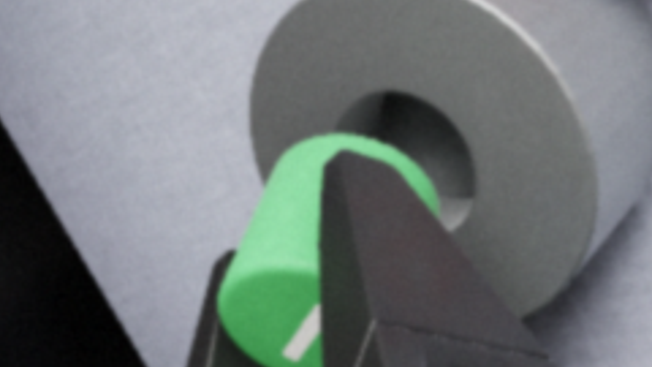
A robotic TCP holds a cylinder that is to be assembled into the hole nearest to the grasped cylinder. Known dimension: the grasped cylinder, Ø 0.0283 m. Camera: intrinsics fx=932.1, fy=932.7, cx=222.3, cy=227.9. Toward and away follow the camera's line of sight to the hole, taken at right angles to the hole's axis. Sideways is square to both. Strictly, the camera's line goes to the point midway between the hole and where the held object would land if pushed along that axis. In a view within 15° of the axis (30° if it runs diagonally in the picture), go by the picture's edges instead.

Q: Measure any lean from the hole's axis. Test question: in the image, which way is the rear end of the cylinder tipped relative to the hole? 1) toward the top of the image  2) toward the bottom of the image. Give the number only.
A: 2
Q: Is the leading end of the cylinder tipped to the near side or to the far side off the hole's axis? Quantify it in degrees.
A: 2° to the far side
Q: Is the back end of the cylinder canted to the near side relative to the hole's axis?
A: Yes
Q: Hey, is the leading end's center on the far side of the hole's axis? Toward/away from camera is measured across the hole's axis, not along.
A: No
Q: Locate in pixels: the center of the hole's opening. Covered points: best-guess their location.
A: (401,167)
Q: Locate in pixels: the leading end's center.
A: (354,197)
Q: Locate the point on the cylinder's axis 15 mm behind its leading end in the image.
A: (331,262)
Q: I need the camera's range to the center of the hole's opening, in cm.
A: 17.4 cm
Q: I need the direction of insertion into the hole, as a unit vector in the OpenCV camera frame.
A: [0.63, -0.44, 0.64]
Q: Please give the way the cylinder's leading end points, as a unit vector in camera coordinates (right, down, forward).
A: [0.33, -0.69, 0.64]
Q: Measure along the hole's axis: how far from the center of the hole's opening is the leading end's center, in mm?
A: 20 mm
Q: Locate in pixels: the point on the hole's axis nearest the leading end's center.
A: (340,214)
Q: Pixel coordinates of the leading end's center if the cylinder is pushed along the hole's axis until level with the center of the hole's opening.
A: (415,150)
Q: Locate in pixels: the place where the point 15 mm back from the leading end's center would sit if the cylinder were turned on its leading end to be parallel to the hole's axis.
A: (303,238)
